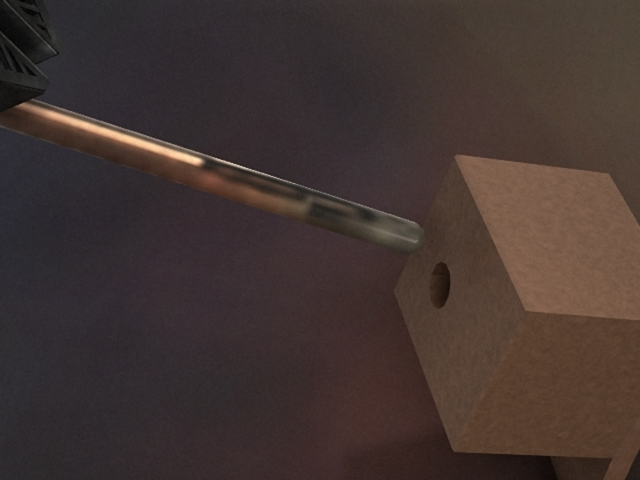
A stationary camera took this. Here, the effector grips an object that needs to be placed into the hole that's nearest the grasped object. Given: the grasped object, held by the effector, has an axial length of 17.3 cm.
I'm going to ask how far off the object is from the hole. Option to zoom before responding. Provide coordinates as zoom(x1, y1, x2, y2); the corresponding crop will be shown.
zoom(320, 150, 570, 400)
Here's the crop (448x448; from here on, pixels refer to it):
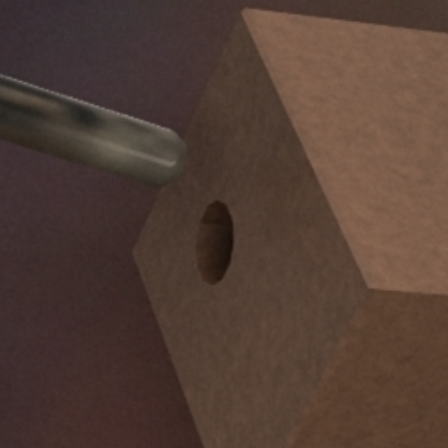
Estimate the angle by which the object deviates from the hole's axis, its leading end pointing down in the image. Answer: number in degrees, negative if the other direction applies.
12
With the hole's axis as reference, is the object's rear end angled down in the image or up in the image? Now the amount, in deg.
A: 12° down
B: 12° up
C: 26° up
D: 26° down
B
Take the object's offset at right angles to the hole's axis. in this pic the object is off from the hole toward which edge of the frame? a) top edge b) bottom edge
a
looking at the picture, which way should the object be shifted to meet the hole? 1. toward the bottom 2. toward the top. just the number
1
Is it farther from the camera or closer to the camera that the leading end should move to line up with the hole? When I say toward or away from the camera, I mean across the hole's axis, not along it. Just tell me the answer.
farther
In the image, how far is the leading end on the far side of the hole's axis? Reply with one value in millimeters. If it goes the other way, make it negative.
-7
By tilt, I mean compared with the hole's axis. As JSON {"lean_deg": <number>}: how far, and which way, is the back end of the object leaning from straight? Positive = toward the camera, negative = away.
{"lean_deg": -6}
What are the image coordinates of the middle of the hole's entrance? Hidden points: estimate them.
[214, 242]
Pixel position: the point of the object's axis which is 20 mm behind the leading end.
[30, 117]
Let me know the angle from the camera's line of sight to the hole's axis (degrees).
64°
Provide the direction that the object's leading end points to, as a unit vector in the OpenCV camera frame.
[0.93, 0.29, 0.25]
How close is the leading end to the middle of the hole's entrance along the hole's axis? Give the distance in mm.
9 mm
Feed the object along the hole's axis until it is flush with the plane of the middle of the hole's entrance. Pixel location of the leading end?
[244, 170]
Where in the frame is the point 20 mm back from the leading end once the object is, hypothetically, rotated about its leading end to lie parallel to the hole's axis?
[29, 149]
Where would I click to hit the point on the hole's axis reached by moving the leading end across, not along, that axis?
[149, 236]
